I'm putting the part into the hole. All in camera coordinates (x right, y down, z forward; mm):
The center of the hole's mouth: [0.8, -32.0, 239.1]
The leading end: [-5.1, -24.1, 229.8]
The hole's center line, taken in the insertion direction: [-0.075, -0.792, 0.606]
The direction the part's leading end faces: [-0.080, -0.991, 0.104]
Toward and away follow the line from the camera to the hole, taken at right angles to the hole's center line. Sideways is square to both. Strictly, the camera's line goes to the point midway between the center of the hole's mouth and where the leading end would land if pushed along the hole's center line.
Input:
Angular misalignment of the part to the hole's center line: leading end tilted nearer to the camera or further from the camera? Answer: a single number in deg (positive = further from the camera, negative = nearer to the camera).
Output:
-31

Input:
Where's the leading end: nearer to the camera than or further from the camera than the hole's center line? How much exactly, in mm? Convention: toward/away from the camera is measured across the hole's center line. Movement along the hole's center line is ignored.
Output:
3 mm nearer

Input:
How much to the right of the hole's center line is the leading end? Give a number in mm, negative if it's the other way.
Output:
-7
